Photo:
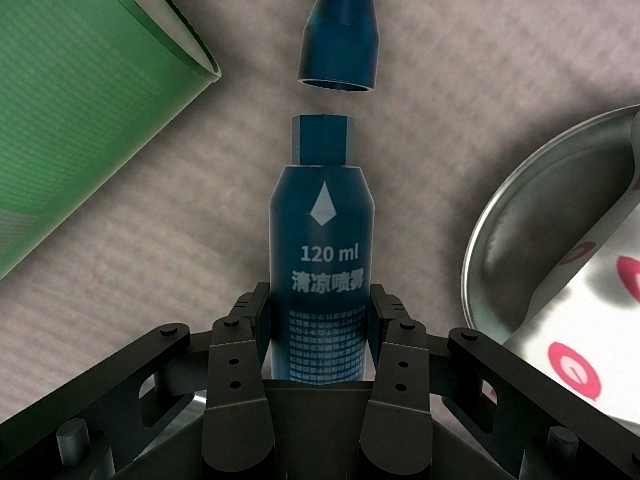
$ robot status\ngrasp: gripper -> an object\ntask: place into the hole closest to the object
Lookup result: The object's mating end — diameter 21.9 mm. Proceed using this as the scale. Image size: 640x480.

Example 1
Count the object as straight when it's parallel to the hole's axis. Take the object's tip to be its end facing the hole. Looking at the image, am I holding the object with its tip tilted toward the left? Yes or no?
Yes

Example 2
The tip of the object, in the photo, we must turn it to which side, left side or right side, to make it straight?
right

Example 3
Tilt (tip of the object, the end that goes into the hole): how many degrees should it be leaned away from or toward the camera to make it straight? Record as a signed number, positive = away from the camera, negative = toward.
-5.1°

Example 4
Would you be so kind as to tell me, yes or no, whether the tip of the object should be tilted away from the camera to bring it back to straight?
No

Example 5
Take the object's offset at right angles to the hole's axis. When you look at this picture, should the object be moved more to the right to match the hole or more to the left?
right

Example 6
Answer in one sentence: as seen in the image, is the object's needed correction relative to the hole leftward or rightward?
Its needed correction is rightward.

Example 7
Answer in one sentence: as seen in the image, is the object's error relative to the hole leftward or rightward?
Its error is leftward.
